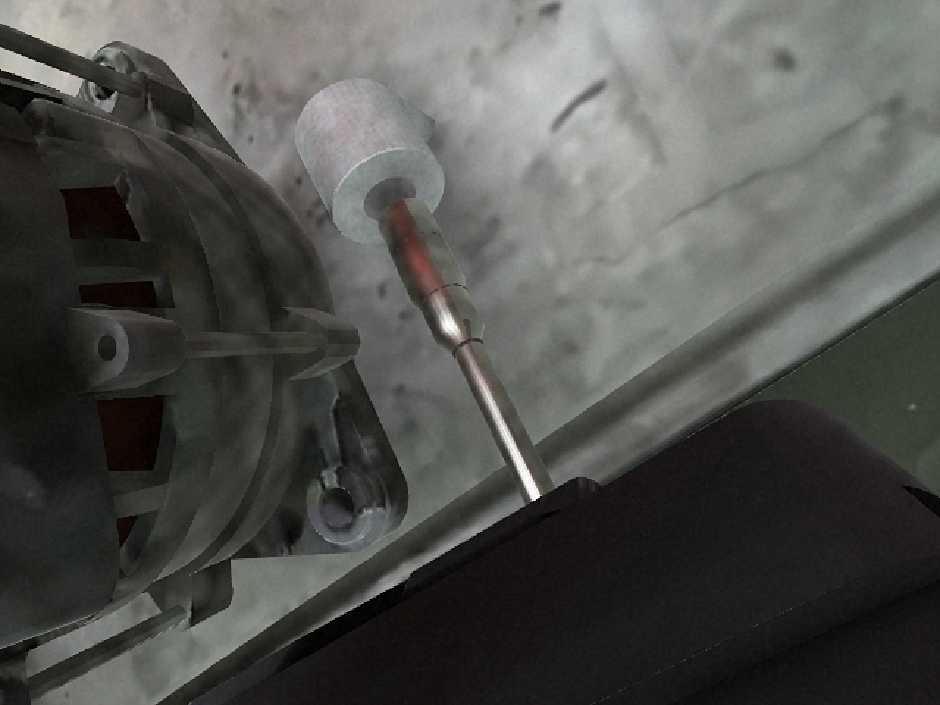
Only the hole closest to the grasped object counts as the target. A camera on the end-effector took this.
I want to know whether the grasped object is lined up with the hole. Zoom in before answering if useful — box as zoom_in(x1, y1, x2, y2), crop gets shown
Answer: zoom_in(220, 70, 520, 370)
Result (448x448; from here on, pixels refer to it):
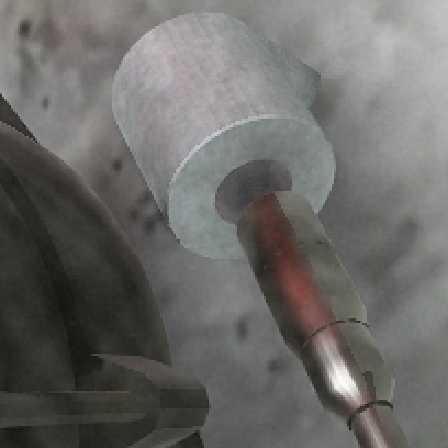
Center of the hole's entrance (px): (253, 193)
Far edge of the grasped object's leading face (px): (286, 243)
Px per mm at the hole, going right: 5.3
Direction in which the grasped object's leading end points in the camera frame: [-0.39, -0.79, 0.47]
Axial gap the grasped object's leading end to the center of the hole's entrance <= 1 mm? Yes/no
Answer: No
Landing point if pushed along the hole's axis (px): (252, 183)
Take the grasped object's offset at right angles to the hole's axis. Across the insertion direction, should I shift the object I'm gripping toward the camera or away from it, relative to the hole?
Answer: I should shift it away from the camera.
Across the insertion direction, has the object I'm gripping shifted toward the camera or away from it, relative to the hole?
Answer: It has shifted toward the camera.
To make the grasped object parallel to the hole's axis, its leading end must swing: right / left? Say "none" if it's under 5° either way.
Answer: none
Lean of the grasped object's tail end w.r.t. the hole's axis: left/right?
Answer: Left
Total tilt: 3°
